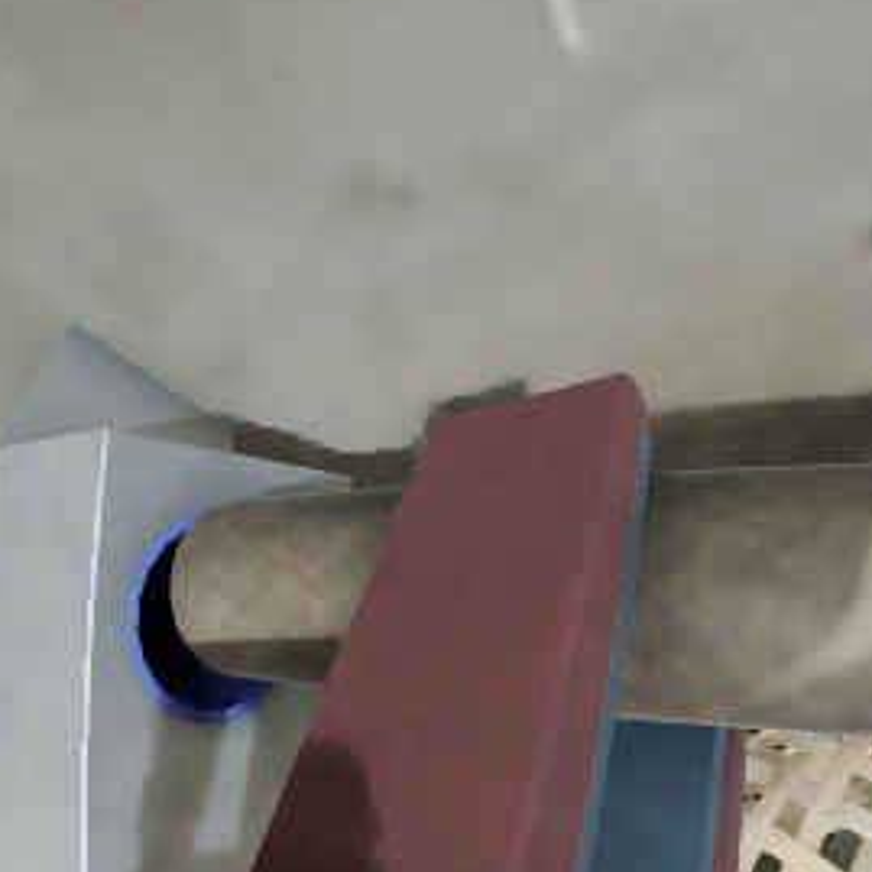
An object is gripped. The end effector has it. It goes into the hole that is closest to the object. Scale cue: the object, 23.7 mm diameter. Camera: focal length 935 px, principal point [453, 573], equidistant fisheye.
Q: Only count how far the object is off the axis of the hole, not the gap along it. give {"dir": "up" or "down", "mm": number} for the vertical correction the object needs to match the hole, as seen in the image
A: {"dir": "down", "mm": 4}

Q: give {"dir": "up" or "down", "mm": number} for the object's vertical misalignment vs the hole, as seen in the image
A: {"dir": "up", "mm": 4}

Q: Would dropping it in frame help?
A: Yes

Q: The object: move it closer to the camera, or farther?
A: Closer

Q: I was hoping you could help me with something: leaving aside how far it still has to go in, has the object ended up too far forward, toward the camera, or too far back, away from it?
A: back
